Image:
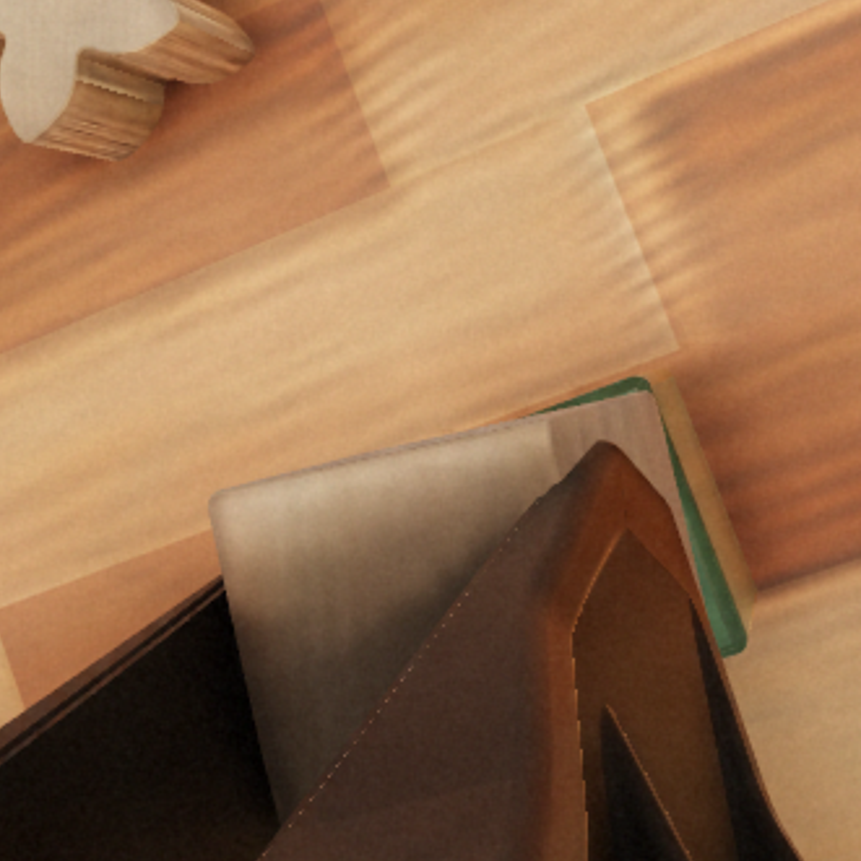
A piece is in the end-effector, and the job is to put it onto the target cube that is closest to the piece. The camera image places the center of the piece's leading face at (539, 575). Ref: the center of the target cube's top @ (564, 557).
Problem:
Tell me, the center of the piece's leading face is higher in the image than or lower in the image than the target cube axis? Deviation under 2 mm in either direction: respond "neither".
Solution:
neither

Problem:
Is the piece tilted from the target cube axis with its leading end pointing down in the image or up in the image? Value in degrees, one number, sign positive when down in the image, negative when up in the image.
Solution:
-2

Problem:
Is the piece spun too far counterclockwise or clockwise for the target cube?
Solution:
Clockwise

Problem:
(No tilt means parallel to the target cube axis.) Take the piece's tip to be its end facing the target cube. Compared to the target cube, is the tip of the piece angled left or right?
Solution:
Right.

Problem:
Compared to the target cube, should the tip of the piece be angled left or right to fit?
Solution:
Left.
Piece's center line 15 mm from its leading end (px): (479, 610)
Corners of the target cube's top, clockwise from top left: (387, 466), (643, 370), (753, 653), (488, 737)
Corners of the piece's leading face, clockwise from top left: (365, 452), (655, 388), (732, 712), (433, 749)
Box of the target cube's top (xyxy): [387, 370, 753, 737]
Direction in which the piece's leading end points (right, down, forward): [0.42, -0.04, 0.91]
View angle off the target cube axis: 13°

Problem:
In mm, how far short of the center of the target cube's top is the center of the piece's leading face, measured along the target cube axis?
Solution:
Can't tell exactly when looking along the axis: probably 4 to 21 mm. A look from the side would settle it.
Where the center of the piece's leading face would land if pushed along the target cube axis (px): (562, 553)
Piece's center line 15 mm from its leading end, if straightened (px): (508, 607)
